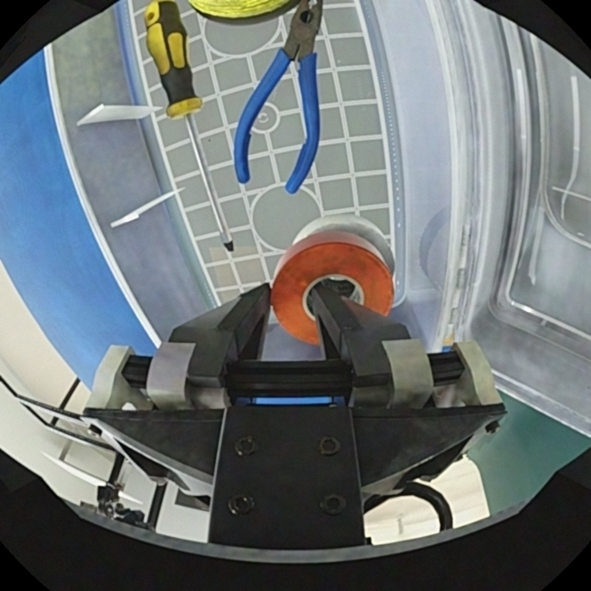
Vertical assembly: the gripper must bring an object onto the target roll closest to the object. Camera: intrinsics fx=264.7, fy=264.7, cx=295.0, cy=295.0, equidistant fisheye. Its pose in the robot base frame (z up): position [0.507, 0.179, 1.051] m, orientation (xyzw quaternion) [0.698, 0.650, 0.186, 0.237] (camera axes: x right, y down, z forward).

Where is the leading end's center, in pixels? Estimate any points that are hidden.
(331, 284)

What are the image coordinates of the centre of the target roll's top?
(342, 273)

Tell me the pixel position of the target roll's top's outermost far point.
(348, 315)

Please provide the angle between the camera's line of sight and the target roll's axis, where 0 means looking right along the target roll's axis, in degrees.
31°

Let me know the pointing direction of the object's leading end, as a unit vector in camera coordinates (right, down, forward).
[0.04, -0.56, 0.83]

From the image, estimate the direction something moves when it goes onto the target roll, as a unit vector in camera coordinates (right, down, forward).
[0.05, -0.57, 0.82]

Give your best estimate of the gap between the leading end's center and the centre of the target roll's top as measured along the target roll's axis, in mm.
11 mm

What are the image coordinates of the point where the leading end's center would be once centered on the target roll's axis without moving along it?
(344, 282)

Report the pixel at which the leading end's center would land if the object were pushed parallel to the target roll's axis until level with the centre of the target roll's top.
(330, 275)

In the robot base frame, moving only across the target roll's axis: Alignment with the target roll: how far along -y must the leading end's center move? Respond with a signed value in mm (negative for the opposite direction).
-8

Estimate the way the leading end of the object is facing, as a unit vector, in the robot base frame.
[0.02, -0.01, -1.00]

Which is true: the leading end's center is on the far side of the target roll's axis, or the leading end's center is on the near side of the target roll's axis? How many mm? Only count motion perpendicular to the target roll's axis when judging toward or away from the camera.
0 mm

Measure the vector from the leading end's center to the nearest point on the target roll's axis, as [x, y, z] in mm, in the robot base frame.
[-1.4, 8.5, 0.0]

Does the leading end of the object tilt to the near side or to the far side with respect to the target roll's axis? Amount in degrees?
Far side, 1°

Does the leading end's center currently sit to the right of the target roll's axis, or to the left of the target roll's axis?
Left

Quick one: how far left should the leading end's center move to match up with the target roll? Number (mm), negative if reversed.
-9
